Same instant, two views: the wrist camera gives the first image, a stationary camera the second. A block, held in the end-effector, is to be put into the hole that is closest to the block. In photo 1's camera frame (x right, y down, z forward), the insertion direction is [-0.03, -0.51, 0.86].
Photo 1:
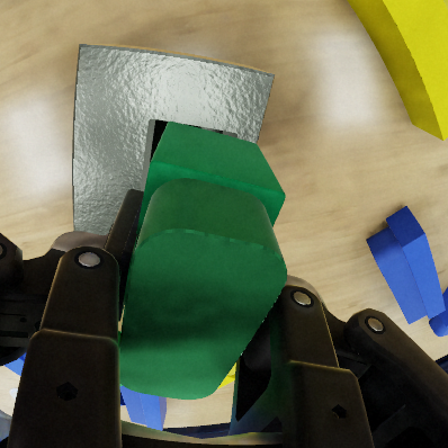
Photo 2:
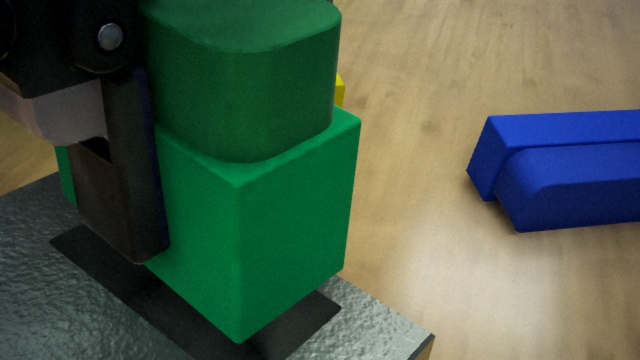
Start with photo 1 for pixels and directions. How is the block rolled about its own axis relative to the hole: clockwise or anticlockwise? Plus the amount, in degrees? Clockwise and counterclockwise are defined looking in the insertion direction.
Clockwise, 4 degrees

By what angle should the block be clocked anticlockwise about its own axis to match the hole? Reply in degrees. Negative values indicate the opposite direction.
4

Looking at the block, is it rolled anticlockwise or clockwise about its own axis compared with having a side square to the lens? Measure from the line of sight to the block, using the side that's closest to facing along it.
Clockwise

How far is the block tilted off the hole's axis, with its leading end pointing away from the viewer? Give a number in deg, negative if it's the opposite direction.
1

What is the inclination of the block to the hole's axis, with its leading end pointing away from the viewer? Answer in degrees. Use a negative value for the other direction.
1

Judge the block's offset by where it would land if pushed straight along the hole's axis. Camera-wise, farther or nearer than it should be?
Nearer
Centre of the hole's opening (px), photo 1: (179, 203)
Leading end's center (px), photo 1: (190, 212)
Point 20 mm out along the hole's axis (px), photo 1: (178, 231)
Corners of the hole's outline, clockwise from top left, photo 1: (148, 118), (238, 133), (204, 267), (134, 258)
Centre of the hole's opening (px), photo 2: (191, 273)
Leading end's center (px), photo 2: (197, 229)
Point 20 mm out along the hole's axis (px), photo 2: (190, 205)
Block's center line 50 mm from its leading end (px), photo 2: (186, 24)
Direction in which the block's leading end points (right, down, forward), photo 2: [-0.07, 0.81, 0.59]
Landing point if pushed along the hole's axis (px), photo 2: (197, 260)
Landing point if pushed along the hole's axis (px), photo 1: (190, 199)

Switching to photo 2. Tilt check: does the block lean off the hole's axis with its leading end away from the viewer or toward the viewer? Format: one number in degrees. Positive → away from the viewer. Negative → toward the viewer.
1
